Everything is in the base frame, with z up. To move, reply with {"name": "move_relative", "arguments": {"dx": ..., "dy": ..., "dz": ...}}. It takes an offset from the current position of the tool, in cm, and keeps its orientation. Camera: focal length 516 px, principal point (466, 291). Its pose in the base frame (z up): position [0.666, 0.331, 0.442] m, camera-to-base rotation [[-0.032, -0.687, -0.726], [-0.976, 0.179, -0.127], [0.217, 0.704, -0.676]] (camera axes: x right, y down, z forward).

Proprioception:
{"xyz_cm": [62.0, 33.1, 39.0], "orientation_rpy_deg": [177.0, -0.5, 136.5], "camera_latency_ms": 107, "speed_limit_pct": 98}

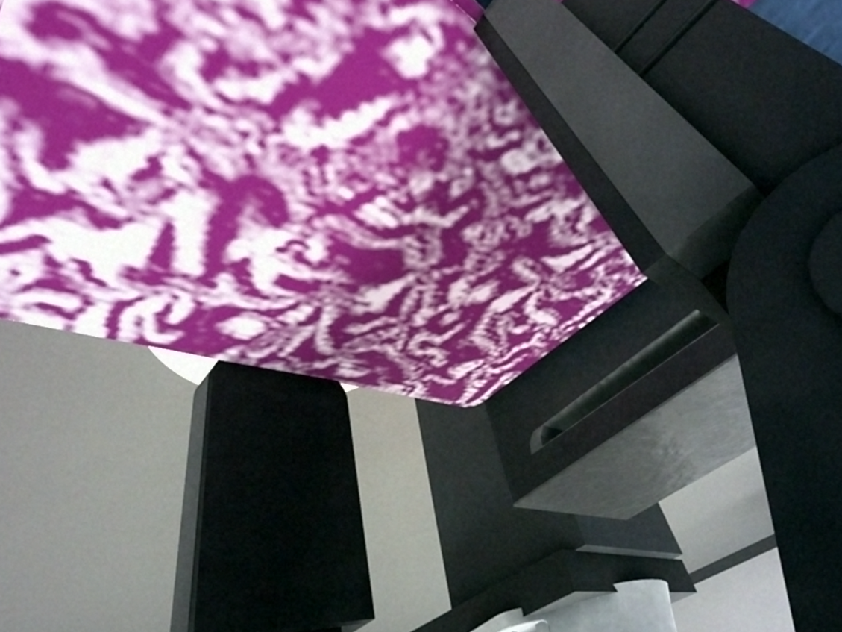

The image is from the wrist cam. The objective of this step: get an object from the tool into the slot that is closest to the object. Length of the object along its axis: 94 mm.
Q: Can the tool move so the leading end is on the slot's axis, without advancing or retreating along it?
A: {"name": "move_relative", "arguments": {"dx": 0.5, "dy": -0.4, "dz": 1.0}}
